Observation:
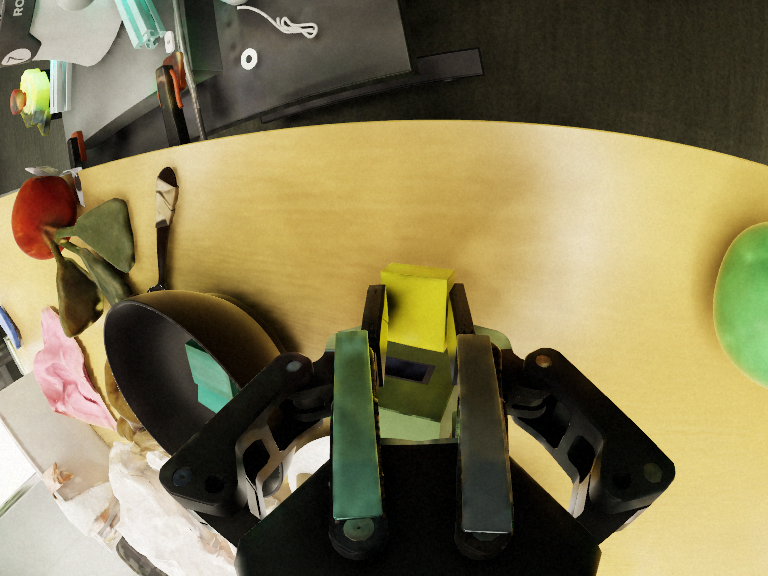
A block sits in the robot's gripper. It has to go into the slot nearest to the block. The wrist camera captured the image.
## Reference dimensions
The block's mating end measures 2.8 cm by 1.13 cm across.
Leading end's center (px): [417, 340]
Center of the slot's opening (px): [395, 367]
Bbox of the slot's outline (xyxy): [362, 354, 429, 381]
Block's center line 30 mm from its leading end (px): [417, 276]
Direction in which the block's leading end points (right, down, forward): [0.04, 0.92, 0.40]
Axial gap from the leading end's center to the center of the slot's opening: 19.3 mm
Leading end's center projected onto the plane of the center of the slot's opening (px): [417, 375]
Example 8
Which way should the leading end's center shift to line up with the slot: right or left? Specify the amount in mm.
Left, 9.9 mm
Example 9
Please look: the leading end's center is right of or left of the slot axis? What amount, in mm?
Right, 9.9 mm
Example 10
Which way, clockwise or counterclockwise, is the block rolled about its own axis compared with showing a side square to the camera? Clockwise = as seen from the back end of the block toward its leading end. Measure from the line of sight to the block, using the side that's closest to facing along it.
Clockwise
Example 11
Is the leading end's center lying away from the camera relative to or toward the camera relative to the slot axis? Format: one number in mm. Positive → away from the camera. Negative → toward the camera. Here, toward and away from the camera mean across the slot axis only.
-6.0
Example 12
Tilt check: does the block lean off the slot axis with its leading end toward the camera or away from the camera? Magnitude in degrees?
Toward, 1 degree
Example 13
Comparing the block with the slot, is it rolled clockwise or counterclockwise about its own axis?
Clockwise
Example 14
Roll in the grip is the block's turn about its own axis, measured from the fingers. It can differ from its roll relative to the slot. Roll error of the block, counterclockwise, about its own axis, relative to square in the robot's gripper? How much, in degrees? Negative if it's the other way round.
-24
